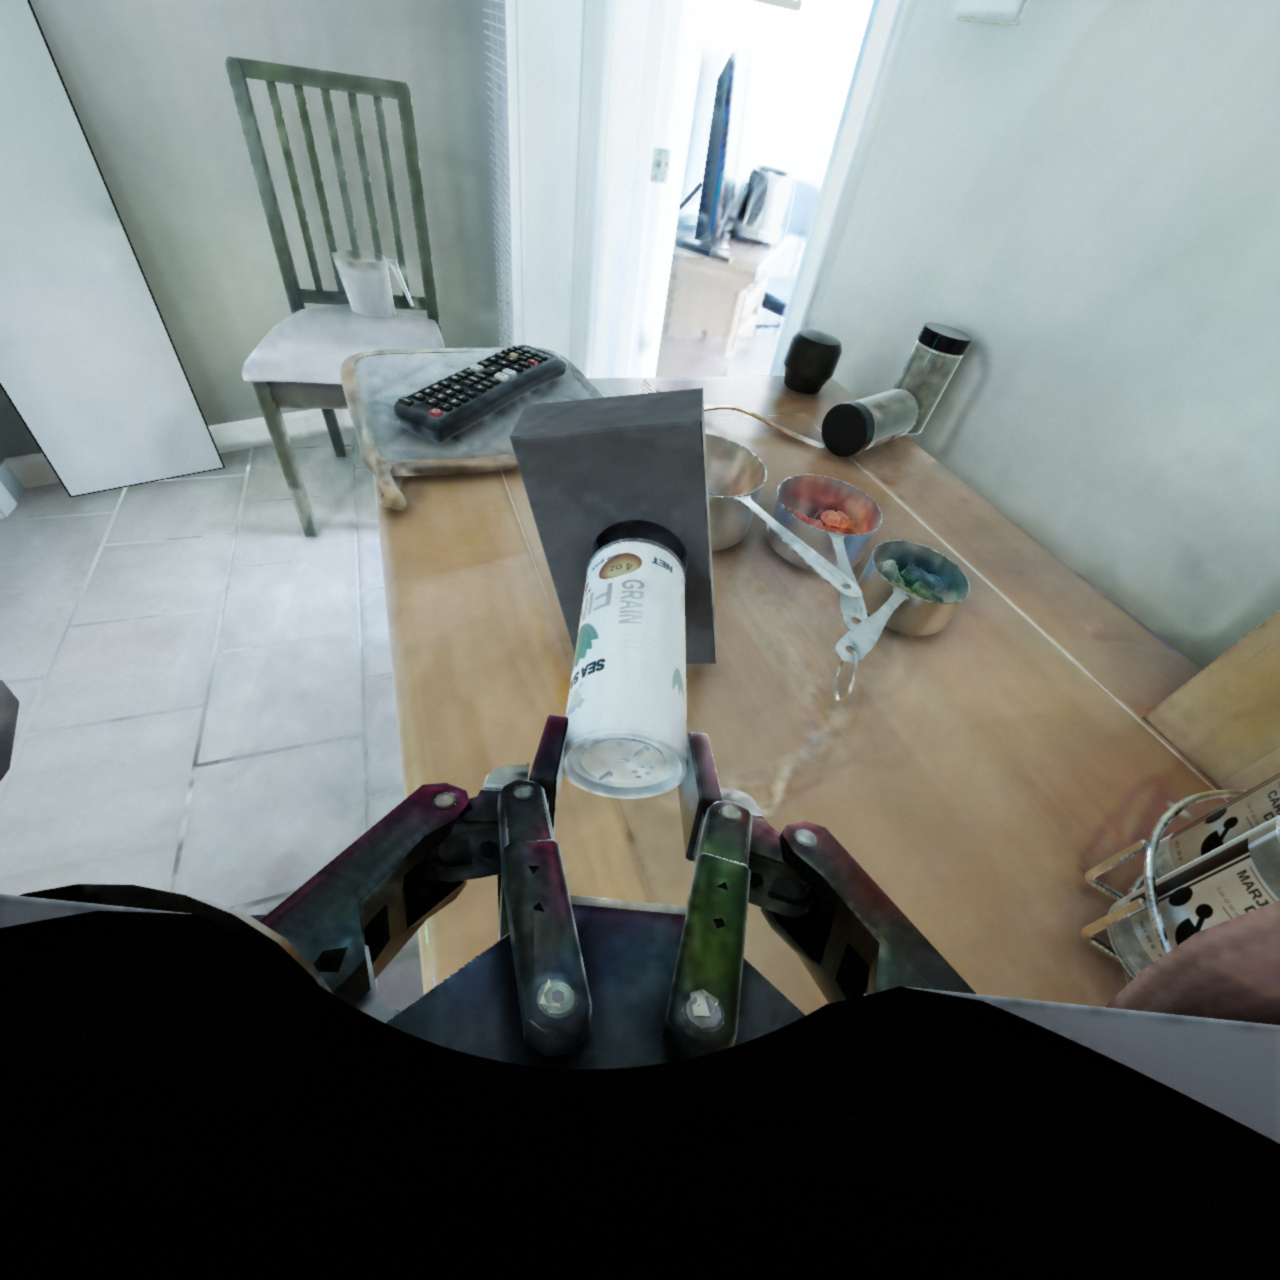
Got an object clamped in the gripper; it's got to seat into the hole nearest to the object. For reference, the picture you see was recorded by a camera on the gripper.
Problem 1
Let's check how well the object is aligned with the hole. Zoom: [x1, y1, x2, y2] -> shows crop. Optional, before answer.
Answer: [410, 470, 790, 850]
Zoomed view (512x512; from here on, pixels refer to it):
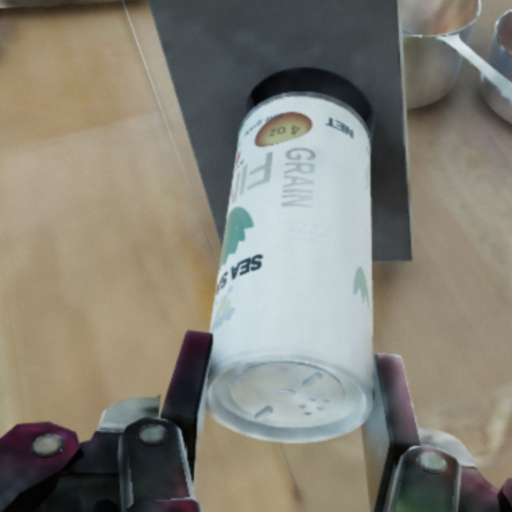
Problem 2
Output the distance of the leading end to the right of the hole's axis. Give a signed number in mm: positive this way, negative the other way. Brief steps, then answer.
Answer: Leading end at [304, 143], hole at [308, 123]
Gap along the axis ≈ 11.1 mm
Pushed straight in, it lands at [307, 121]
Its miss has a component of 1.0 px to the left
Scale that way ≈ 3.11 px/mm
Offset = 1.0 / 3.11 = 0.3 mm
Final answer: -0.3
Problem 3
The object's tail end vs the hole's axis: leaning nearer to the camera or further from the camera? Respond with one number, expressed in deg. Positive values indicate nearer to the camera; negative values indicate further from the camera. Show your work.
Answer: If it were straight, the object would be seen about 39° from end-on
It's seen about 42° from end-on
Its tail end leans 42 - 39 = 3° further from the camera, so its leading end points nearer to the camera
Final answer: -3
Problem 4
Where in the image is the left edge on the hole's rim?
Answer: [243, 113]
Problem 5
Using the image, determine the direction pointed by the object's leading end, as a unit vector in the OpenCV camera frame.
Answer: [0.04, -0.74, 0.67]
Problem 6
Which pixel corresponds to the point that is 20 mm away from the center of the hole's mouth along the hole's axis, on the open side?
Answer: [302, 163]
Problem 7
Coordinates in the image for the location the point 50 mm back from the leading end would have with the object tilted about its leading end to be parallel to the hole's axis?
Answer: [286, 261]
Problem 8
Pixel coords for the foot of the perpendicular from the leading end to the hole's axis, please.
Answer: [305, 145]
